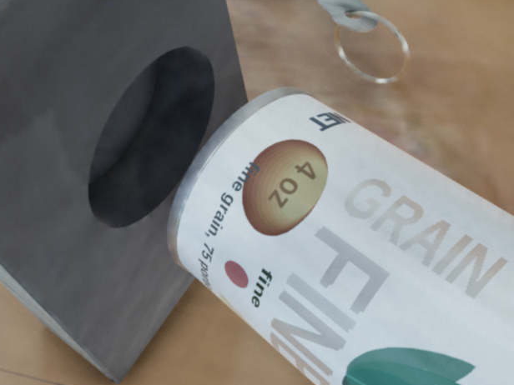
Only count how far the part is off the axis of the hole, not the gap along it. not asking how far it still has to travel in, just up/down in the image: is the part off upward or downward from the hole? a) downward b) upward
b

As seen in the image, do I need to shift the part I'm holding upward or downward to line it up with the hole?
downward

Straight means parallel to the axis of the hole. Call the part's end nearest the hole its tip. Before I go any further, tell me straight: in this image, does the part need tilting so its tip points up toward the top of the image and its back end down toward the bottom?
No

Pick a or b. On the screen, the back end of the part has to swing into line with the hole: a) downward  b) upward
b

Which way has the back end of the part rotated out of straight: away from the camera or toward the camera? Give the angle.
Toward the camera, 6°

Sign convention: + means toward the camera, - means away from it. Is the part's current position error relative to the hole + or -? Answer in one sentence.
The error is +.

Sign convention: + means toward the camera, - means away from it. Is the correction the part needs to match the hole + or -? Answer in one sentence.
The correction is -.
